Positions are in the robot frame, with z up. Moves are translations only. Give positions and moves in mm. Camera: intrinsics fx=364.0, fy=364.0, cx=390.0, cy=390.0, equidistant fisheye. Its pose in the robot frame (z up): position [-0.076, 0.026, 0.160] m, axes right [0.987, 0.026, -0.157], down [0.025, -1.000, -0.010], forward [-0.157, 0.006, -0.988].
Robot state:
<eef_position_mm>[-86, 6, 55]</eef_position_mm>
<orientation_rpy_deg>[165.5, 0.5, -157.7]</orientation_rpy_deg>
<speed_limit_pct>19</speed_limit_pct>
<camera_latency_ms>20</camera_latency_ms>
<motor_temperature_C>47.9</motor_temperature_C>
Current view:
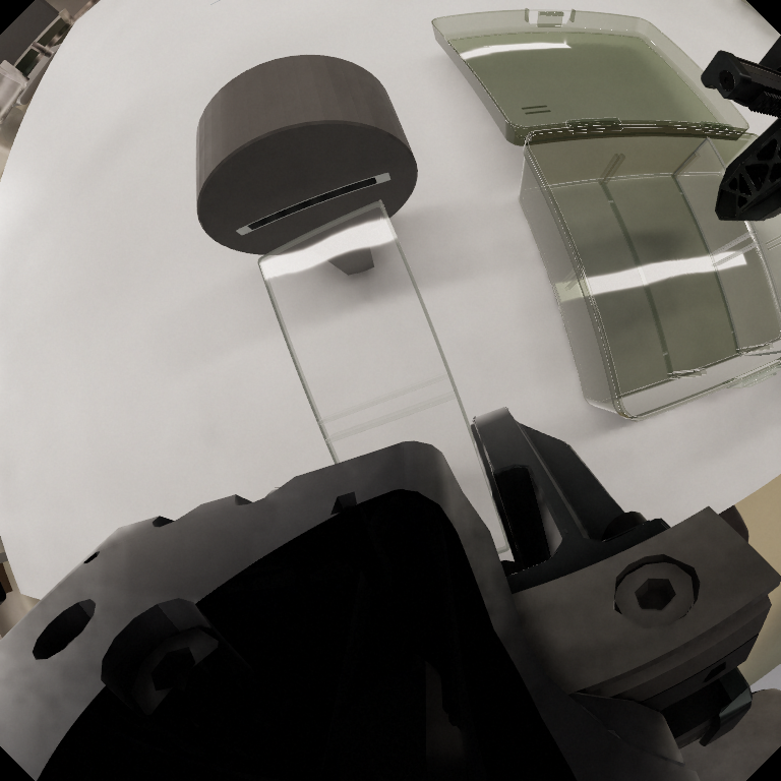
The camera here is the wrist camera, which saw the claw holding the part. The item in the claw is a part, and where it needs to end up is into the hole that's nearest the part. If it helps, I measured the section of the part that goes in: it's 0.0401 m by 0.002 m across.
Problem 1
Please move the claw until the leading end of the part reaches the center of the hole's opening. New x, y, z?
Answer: [-90, 16, 53]
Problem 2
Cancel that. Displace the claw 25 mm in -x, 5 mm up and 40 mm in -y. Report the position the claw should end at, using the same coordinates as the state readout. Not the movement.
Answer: [-111, -34, 60]
